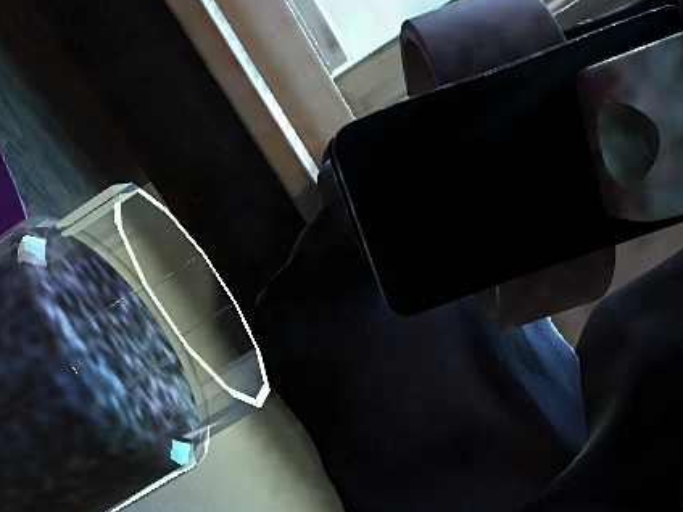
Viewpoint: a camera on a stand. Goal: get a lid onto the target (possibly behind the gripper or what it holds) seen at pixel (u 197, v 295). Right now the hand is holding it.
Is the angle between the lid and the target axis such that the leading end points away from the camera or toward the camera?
Toward

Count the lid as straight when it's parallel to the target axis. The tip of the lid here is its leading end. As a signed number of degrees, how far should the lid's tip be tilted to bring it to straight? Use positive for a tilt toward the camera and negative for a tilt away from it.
-5°

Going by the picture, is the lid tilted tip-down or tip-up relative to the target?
tip-up

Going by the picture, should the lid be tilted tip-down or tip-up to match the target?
tip-down

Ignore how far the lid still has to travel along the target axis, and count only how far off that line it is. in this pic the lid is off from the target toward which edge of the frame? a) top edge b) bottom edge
b

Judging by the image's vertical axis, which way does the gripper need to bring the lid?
Up
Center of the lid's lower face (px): (449, 184)
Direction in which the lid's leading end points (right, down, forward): [-0.95, 0.32, 0.05]
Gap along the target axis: 38.3 mm
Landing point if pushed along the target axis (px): (218, 327)
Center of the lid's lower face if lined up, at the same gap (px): (429, 149)
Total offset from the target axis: 5.4 mm
